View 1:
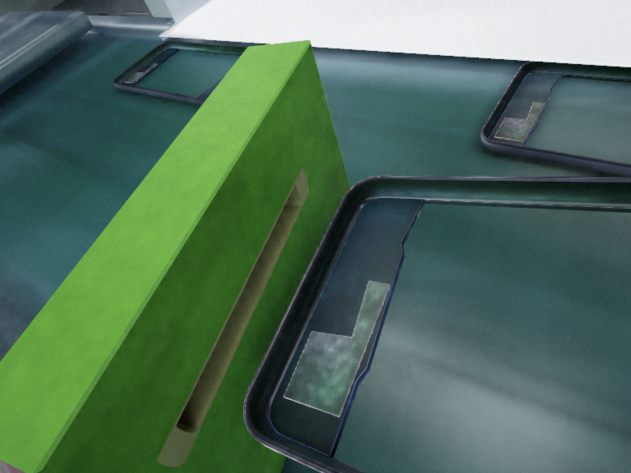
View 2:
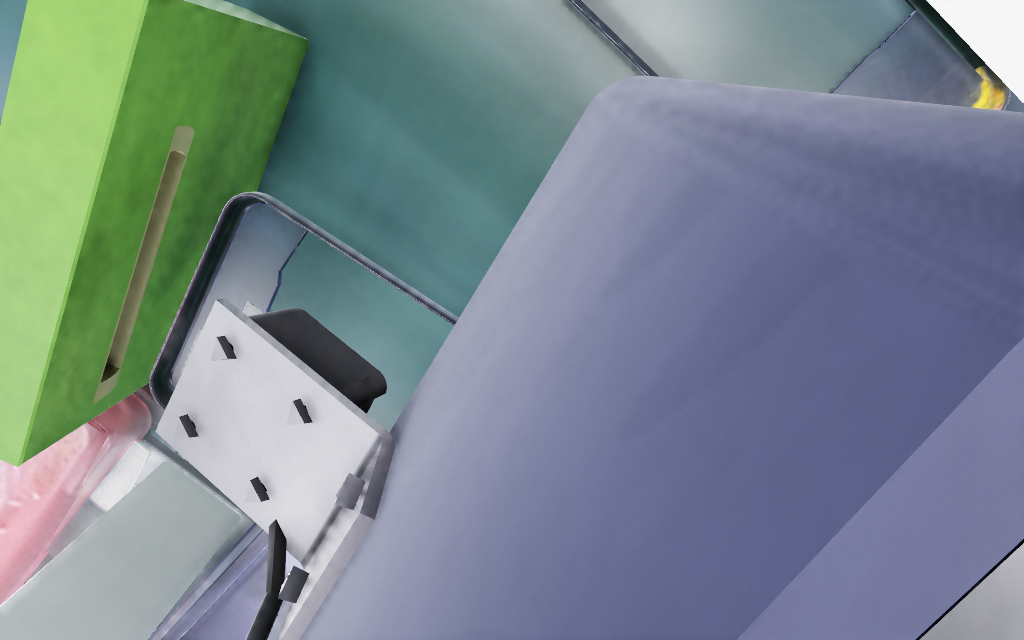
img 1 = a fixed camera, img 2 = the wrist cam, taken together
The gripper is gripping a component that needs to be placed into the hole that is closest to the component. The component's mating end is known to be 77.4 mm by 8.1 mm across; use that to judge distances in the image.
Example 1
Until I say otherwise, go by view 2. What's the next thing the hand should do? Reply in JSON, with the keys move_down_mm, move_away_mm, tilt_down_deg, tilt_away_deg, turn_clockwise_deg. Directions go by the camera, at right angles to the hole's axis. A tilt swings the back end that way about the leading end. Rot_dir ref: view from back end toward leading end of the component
{"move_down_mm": 0.8, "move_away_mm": 3.8, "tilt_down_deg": -8, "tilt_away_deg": 4, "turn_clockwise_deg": 1}
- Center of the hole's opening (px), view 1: (252, 291)
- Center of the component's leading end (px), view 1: (306, 286)
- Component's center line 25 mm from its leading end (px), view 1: (395, 303)
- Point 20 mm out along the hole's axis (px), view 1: (316, 302)
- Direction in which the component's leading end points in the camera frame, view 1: [-0.84, -0.09, 0.54]
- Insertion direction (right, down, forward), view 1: [-0.91, -0.09, 0.40]
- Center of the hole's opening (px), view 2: (142, 271)
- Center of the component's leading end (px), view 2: (192, 291)
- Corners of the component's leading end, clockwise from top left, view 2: (227, 193), (243, 191), (161, 376), (144, 384)
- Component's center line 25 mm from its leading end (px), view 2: (262, 337)
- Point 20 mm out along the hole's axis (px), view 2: (204, 299)
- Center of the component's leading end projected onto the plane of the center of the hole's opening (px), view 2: (138, 266)
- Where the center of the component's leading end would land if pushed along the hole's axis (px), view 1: (251, 278)
